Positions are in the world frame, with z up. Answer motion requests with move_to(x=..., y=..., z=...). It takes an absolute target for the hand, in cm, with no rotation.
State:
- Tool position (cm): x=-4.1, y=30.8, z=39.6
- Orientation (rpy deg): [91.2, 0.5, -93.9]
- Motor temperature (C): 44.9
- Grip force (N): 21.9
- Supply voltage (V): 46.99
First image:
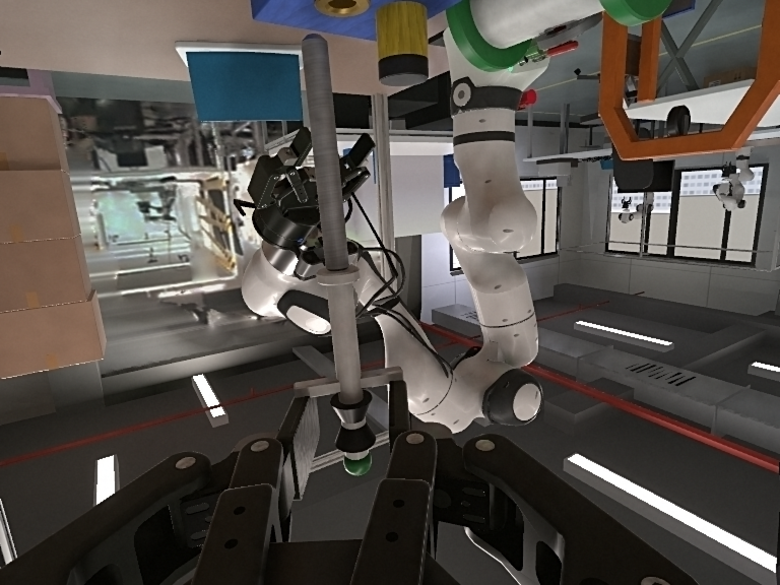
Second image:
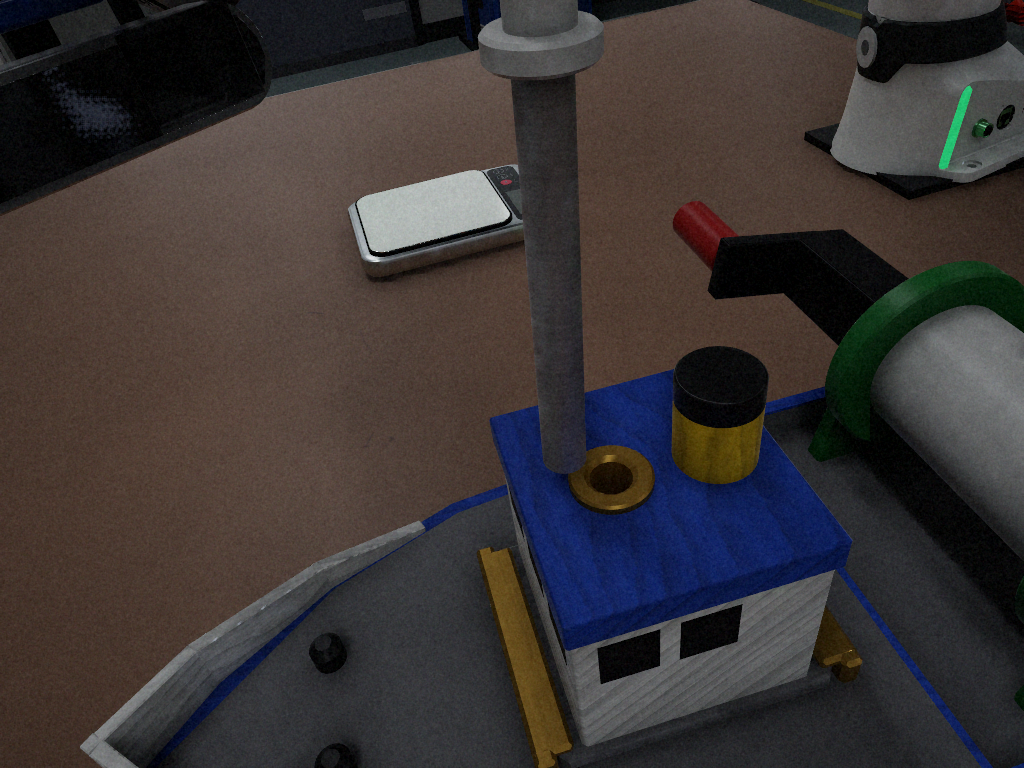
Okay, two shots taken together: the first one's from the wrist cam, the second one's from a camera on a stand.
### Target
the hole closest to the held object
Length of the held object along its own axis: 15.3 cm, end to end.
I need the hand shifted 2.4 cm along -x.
move_to(x=-6.5, y=30.8, z=39.6)
